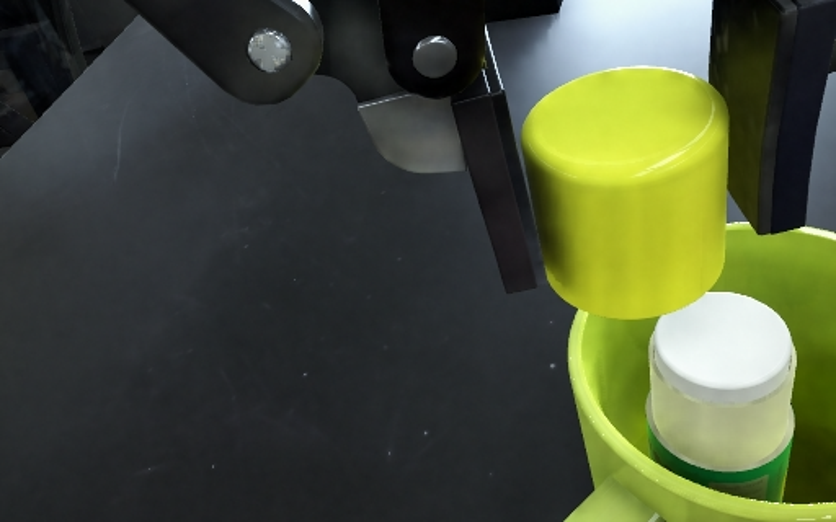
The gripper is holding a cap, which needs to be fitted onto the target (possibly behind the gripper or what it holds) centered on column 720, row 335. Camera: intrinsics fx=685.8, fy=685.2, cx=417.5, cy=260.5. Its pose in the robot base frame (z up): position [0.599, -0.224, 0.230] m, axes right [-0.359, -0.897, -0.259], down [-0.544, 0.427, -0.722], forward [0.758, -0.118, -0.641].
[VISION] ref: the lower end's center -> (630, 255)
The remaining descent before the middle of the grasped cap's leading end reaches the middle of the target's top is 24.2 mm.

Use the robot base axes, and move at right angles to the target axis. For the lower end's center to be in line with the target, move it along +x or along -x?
-x

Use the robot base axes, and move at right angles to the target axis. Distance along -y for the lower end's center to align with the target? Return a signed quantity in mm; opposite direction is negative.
+14

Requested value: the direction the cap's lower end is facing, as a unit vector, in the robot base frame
[0.01, -0.01, -1.00]

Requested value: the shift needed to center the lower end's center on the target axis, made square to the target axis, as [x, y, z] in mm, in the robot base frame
[-7.2, -13.7, 0.0]

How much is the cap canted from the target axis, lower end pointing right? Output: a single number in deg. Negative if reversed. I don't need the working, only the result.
-0.1

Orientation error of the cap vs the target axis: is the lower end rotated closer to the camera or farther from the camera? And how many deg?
0.8° farther
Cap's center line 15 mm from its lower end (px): (625, 189)
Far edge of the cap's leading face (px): (632, 199)
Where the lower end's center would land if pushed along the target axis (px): (637, 342)
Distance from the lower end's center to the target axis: 15 mm
